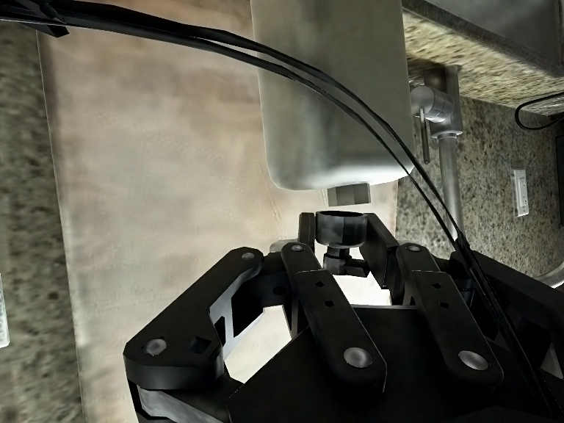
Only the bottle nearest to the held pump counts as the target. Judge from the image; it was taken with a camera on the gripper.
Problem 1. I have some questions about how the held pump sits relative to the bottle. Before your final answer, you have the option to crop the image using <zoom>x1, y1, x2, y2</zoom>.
<zoom>280, 180, 400, 300</zoom>
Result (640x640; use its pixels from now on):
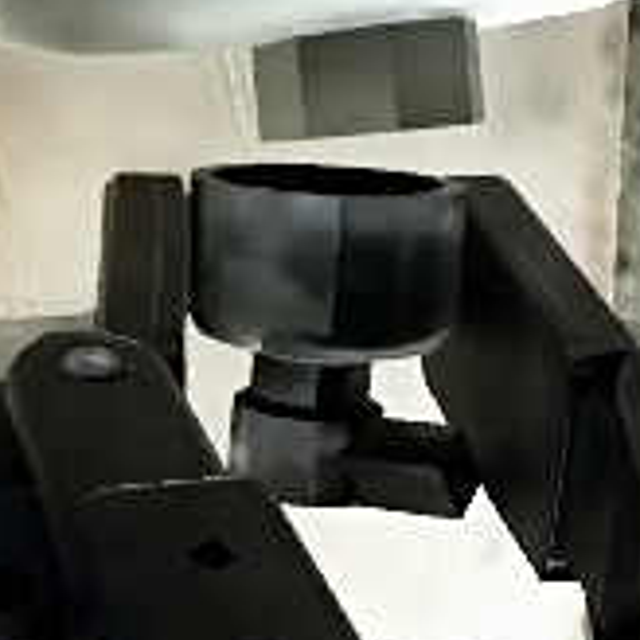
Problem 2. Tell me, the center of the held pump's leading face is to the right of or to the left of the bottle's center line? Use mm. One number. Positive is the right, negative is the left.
-4.3
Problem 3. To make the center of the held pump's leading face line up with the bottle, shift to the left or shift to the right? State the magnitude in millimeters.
Right, 4.3 mm
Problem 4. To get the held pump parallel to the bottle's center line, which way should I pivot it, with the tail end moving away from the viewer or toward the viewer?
Toward
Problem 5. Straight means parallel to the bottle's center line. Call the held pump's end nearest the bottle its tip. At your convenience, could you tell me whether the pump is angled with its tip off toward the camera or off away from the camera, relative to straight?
Toward
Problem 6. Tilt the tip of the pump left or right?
Left
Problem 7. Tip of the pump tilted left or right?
Right
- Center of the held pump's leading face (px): (327, 173)
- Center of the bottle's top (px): (372, 132)
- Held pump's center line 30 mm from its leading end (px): (301, 481)
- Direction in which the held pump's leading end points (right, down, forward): [0.05, -0.99, -0.15]
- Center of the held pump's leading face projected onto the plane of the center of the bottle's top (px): (323, 135)
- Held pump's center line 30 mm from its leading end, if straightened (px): (355, 492)
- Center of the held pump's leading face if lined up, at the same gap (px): (375, 172)
